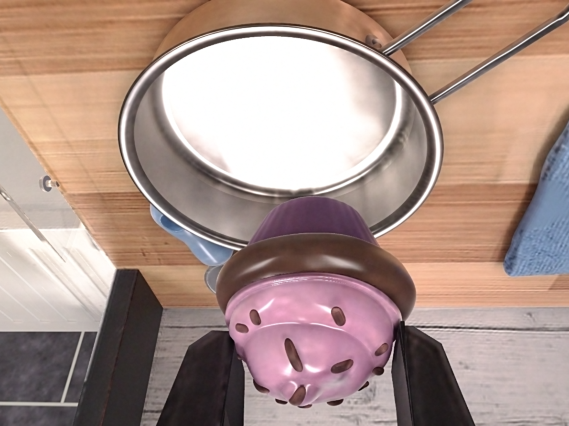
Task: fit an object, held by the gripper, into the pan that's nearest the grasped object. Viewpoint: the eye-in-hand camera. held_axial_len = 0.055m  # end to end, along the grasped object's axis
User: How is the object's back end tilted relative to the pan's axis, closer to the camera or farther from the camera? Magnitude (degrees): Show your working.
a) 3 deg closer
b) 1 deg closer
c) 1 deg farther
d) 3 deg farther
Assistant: Leading end at x=312, y=227
50 mm back along its center line: x=313, y=393
If it were straight, that would be at x=311, y=397
The difference has a component of 3.4 px closer to the camera
At about 1.28 px/mm, that's 3.4 / 1.28 = 2.7 mm
Its back end leans asin(2.7 / 50) = 3° that way, so its leading end points farther from the camera
So: a
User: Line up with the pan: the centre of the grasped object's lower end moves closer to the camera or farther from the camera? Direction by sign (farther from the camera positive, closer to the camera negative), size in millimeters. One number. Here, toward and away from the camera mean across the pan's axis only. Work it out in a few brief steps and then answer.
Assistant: Leading end at x=312, y=227, pan at x=277, y=169
Gap along the axis ≈ 18.3 mm
Pushed straight in, it lands at x=313, y=181
Its miss has a component of 9.9 px farther from the camera
Scale that way ≈ 2.11 px/mm
Offset = 9.9 / 2.11 = 4.7 mm
So: -4.7
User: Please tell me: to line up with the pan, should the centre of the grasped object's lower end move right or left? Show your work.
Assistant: Leading end at x=312, y=227, pan at x=277, y=169
Gap along the axis ≈ 18.3 mm
Pushed straight in, it lands at x=313, y=181
Its miss has a component of 36.5 px right
Scale that way ≈ 3.16 px/mm
Offset = 36.5 / 3.16 = 11.6 mm
So: left
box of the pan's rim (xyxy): [131, 38, 427, 249]
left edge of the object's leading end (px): x=261, y=225
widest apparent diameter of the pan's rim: 298 px
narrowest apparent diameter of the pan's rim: 211 px
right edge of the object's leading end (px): x=364, y=228
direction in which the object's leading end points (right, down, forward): [0.03, -0.78, 0.62]
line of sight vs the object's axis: 51 deg
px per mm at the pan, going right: 3.2
